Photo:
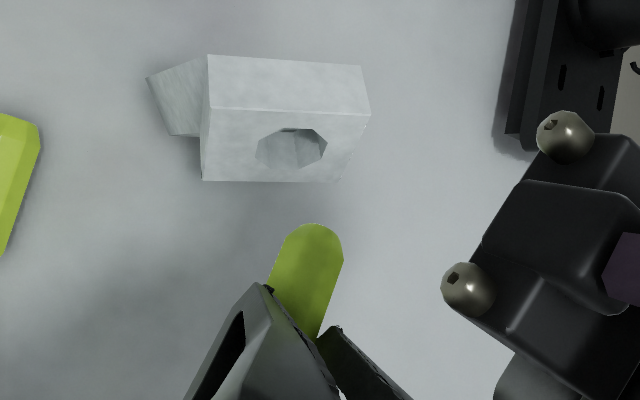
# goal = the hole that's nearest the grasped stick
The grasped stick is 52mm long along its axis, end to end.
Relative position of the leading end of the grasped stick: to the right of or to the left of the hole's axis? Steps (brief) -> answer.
Leading end at (319, 234), hole at (291, 150)
Gap along the axis ≈ 32.1 mm
Pushed straight in, it lands at (307, 149)
Its miss has a component of 15.9 px to the right
Scale that way ≈ 2.99 px/mm
Offset = 15.9 / 2.99 = 5.3 mm
Answer: right

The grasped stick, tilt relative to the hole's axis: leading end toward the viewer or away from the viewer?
away

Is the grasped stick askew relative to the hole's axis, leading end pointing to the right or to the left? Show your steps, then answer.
Leading end at (319, 234)
20 mm back along its center line: (297, 291)
If it were straight, that would be at (329, 295)
The difference has a component of 30.6 px to the left
At about 3.46 px/mm, that's 30.6 / 3.46 = 8.8 mm
Its tail end leans asin(8.8 / 20) = 26° that way, so its leading end points to the right
Answer: right

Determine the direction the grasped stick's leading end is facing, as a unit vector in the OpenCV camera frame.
[0.32, -0.79, 0.52]
